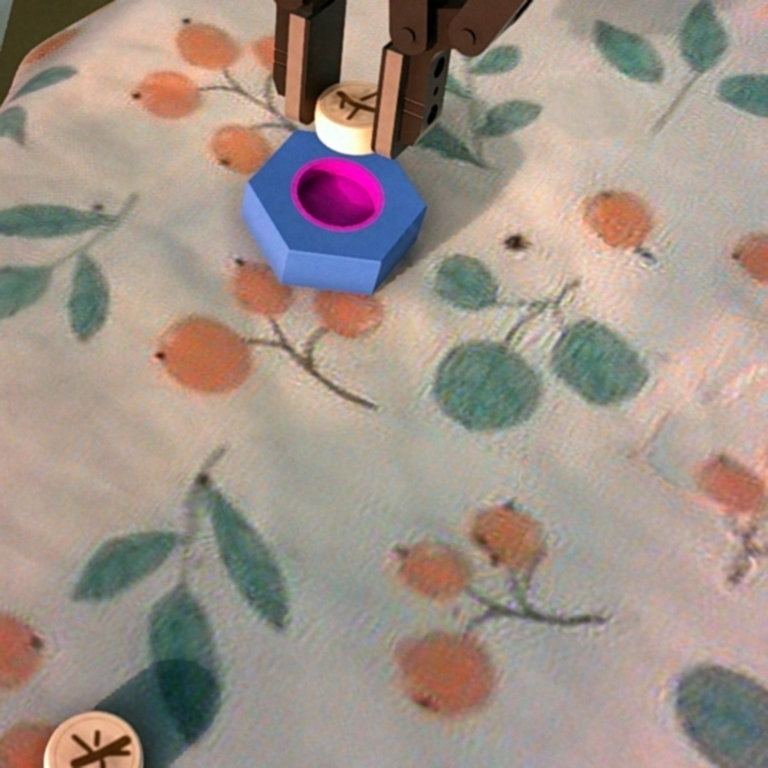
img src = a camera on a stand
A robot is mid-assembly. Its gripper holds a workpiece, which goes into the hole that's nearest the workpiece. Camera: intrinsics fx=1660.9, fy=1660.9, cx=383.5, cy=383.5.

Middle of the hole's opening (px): (337, 193)
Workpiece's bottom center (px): (355, 130)
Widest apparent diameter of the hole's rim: 82 px
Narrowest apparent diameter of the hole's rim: 63 px
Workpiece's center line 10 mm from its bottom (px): (357, 104)
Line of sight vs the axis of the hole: 40.5°
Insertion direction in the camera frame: [-0.18, 0.54, 0.82]
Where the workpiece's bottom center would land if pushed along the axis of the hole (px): (342, 186)
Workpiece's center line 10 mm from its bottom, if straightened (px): (361, 108)

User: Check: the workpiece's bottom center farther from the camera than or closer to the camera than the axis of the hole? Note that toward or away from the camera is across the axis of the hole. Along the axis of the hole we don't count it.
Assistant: Farther

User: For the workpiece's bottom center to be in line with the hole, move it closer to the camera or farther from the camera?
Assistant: Closer

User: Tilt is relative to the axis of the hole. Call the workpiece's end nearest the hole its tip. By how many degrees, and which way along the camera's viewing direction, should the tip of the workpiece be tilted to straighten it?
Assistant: 8.5° away from the camera

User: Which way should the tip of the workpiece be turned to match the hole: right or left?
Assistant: Left

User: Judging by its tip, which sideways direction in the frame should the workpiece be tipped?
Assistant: Left

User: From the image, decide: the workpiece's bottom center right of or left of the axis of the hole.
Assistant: Right
